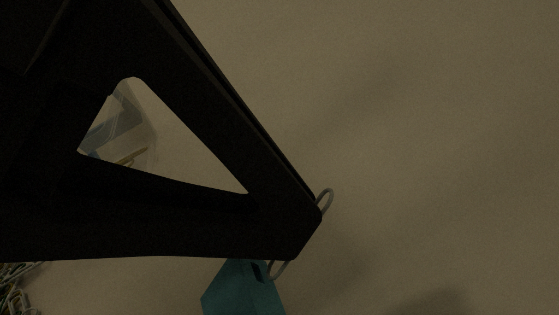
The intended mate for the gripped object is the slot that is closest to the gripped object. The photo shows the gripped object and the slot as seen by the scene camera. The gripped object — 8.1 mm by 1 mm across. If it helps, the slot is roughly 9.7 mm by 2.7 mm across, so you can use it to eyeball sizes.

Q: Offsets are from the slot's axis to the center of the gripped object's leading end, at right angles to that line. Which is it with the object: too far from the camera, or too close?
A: Too close to the camera, 2 mm.
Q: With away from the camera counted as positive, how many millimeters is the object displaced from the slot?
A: -2 mm
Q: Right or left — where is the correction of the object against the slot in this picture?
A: Left
